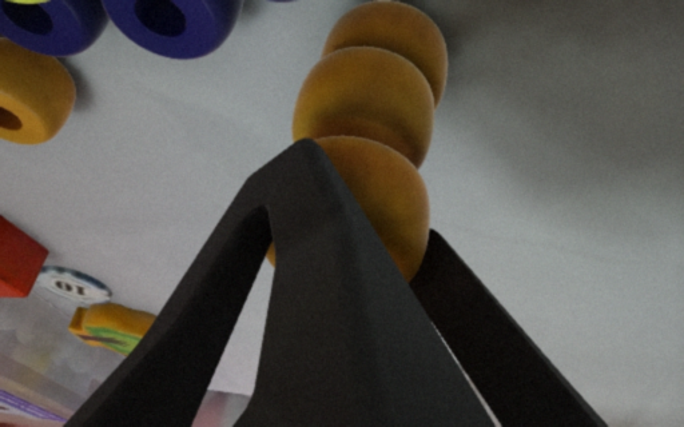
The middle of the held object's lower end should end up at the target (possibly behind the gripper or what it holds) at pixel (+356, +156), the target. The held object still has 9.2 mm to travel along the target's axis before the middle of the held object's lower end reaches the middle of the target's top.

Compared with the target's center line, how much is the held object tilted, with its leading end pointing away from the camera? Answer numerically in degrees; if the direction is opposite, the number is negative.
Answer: +4

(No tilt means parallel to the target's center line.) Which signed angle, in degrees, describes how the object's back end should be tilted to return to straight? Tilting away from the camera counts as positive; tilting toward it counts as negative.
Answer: +4°

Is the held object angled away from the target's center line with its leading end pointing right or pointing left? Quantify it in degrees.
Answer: 1° right

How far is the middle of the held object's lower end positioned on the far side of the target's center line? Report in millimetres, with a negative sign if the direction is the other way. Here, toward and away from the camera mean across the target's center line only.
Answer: -5.4

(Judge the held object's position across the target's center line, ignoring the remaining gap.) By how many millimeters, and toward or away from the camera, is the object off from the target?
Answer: 5.4 mm toward the camera.

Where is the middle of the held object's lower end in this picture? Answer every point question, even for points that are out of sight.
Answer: x=354, y=179

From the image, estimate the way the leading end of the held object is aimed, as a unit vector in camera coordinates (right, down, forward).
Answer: [0.18, -0.80, 0.57]

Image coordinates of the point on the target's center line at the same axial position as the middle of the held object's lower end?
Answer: x=348, y=195

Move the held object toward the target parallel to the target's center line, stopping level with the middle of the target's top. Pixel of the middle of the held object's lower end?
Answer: x=362, y=140

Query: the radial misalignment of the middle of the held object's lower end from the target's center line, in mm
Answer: 5.5
